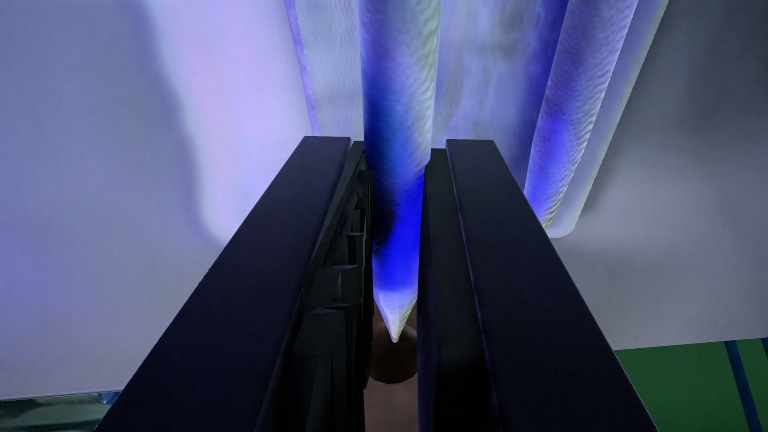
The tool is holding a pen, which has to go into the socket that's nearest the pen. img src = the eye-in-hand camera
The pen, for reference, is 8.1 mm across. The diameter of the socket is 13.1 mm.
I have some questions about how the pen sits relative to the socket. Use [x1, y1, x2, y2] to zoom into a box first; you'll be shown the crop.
[320, 262, 490, 432]
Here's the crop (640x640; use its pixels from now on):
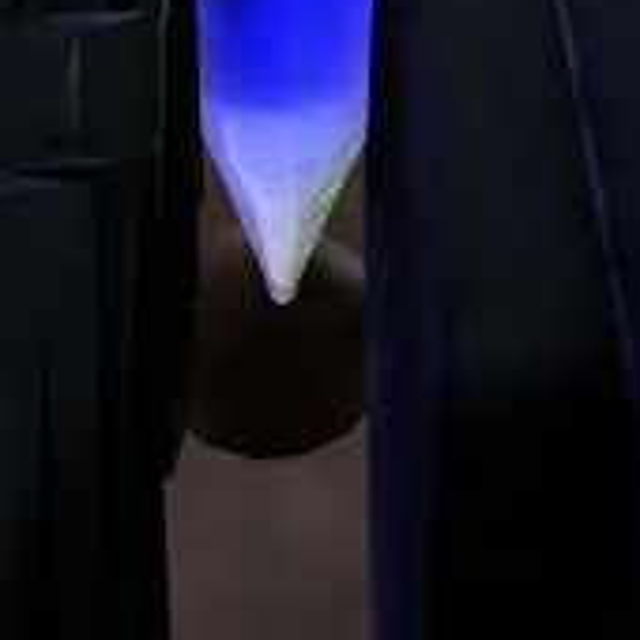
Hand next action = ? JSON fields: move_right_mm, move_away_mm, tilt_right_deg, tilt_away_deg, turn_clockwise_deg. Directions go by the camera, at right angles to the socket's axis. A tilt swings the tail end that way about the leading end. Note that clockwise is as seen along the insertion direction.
{"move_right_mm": -0.8, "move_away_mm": -1.7, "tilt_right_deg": -1, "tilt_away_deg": 0, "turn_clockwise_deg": 0}
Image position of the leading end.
[282, 292]
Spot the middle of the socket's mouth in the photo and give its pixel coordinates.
[268, 337]
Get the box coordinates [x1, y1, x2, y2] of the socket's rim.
[143, 224, 393, 458]
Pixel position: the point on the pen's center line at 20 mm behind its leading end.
[284, 99]
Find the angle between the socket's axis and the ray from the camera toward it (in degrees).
24.4 deg
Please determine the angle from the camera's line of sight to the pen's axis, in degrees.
25.3 deg
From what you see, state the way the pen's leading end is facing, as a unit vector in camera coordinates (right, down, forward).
[0.01, 0.60, 0.80]
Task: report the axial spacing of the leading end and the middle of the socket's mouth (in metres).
0.0017 m
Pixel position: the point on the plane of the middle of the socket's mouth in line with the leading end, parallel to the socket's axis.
[282, 306]
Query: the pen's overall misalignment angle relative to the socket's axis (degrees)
1.0 deg
